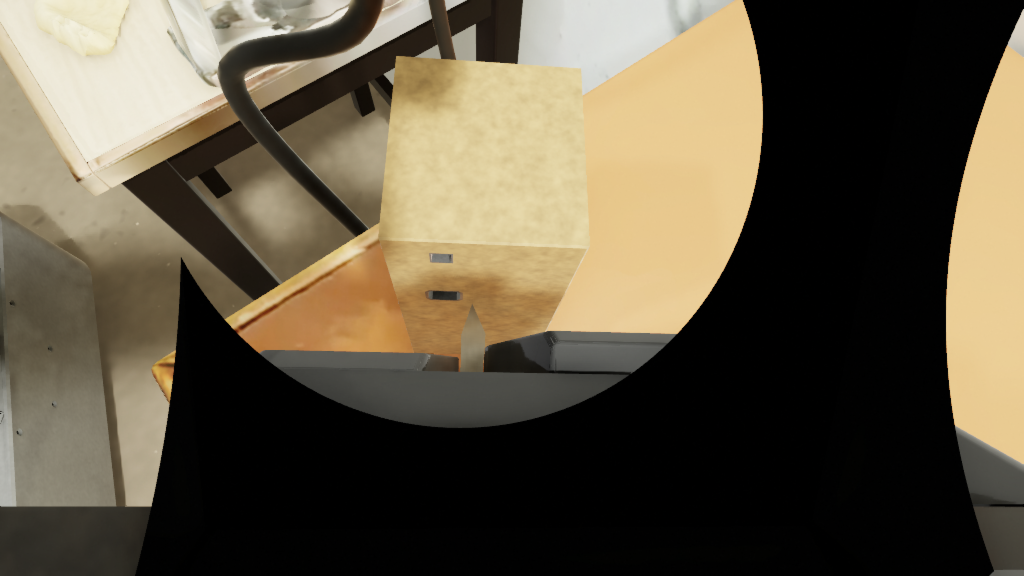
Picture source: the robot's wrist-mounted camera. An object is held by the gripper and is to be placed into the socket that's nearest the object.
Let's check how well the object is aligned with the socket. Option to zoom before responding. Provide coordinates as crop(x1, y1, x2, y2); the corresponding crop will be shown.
crop(400, 260, 570, 430)
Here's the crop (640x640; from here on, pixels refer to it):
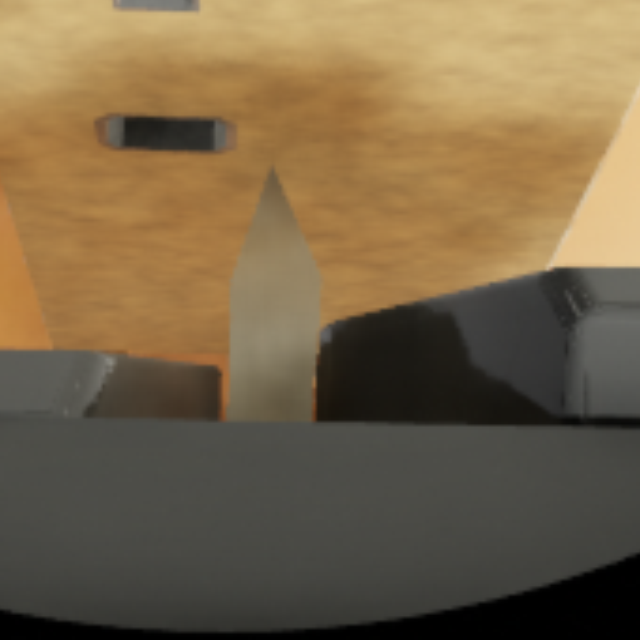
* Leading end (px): (273, 165)
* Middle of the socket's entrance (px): (166, 134)
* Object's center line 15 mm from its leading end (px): (268, 382)
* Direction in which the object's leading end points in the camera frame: [0.00, -0.94, 0.35]
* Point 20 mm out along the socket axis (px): (151, 425)
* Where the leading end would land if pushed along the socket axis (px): (274, 137)
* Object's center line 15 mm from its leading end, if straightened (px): (266, 382)
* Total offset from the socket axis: 7 mm
